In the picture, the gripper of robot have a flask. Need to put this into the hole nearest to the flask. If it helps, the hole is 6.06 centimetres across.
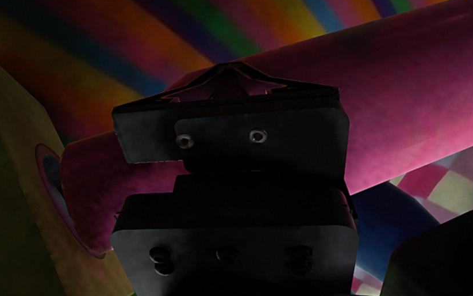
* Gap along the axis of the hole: 6.6 mm
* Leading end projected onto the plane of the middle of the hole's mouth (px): (67, 206)

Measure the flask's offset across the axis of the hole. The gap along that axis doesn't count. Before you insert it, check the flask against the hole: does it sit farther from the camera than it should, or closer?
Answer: Closer

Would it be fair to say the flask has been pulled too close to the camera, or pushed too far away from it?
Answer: pulled

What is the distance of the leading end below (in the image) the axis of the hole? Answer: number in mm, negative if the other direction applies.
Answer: 1.7

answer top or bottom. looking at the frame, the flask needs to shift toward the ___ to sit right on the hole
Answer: top
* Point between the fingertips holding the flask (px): (241, 142)
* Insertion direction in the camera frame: [-0.85, 0.49, -0.20]
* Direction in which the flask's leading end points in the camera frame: [-0.94, 0.30, -0.18]
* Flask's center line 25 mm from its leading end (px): (125, 184)
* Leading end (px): (78, 199)
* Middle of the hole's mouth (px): (73, 199)

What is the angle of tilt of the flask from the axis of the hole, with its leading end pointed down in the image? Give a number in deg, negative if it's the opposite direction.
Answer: -12

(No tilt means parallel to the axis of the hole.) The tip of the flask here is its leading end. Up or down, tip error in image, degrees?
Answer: Up 12°
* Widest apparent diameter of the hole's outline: 105 px
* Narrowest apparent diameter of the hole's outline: 26 px
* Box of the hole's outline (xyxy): [42, 154, 99, 247]
